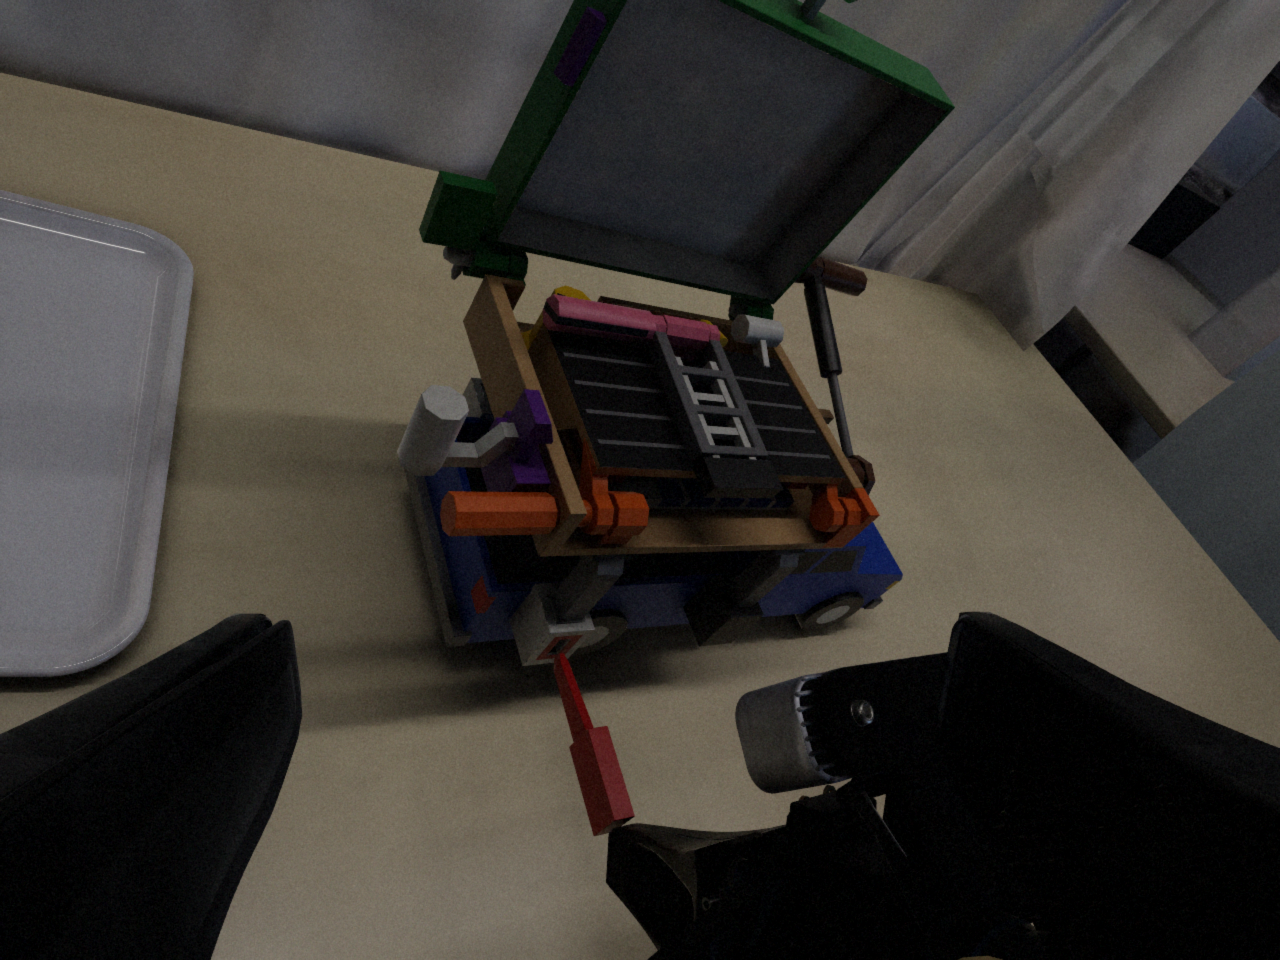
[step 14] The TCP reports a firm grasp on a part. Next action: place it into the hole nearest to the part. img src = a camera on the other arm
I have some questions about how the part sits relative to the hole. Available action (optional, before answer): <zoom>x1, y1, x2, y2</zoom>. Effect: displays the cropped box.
<zoom>490, 620, 620, 750</zoom>
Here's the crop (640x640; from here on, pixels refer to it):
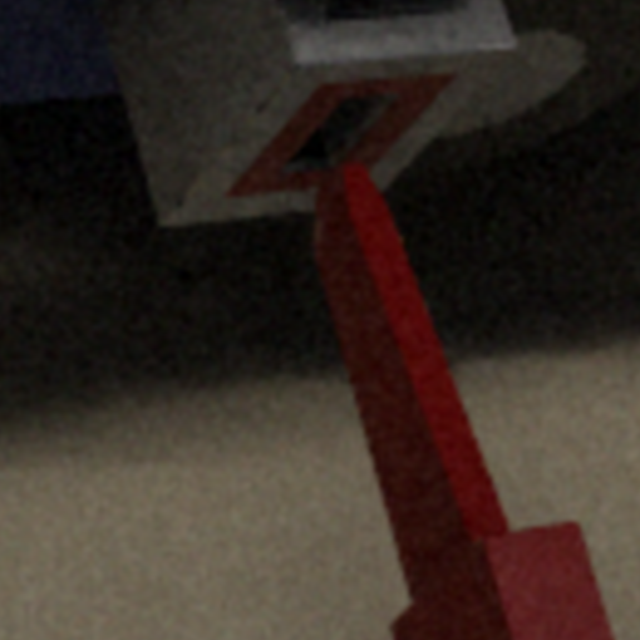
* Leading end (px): (337, 178)
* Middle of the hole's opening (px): (340, 134)
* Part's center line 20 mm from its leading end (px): (400, 398)
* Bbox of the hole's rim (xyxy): [283, 95, 397, 172]
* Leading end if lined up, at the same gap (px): (362, 210)
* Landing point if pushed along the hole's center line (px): (315, 101)

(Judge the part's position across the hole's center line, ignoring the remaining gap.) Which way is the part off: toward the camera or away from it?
Toward the camera, 8.8 mm.

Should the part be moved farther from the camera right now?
Yes

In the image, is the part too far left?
Yes

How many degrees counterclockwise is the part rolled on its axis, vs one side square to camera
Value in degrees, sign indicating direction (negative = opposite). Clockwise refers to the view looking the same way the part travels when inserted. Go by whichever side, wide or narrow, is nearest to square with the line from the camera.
-30
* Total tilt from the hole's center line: 0°
